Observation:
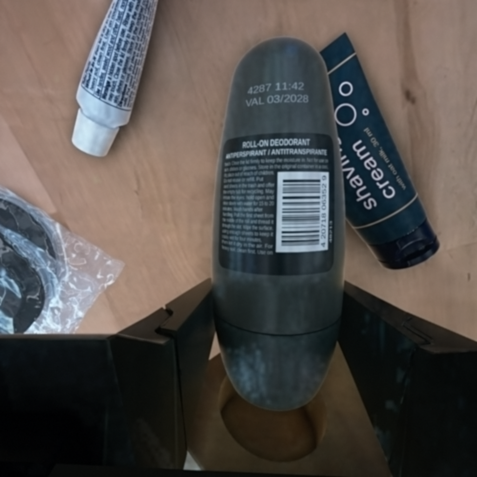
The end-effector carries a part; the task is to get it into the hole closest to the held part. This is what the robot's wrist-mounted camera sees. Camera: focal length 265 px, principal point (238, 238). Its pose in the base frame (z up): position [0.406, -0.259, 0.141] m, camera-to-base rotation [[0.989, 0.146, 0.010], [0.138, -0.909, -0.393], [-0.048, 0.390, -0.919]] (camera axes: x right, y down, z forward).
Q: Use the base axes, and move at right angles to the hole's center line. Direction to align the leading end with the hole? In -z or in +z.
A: -z
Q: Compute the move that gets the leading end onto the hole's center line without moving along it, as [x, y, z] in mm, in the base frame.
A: [1.4, 0.1, -3.2]
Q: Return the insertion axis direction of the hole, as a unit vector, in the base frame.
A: [0.06, -1.00, 0.00]
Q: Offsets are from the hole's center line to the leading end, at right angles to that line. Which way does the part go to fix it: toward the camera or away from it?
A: Away from the camera, 3 mm.
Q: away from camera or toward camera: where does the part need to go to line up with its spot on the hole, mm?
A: away from camera, 3 mm
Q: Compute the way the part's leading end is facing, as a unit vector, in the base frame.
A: [0.16, -0.96, 0.23]
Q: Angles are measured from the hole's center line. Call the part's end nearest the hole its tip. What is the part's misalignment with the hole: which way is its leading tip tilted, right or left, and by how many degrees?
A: Right, 9 degrees
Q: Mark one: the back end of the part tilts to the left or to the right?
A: left
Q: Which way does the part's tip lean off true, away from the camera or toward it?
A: Toward
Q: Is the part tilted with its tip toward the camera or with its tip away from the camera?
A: It's tilted 12° with its tip toward the camera.
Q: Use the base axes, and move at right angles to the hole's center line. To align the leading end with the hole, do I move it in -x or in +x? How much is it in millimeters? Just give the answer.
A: +x, 1 mm
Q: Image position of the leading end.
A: (274, 379)
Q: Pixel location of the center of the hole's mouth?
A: (272, 399)
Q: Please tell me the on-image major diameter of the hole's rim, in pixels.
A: 116 px
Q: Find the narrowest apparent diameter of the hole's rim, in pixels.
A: 96 px
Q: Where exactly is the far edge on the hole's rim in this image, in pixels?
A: (279, 359)
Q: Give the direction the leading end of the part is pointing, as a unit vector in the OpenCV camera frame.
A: [0.01, 0.99, 0.16]
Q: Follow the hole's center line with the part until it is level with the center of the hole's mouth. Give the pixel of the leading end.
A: (268, 406)
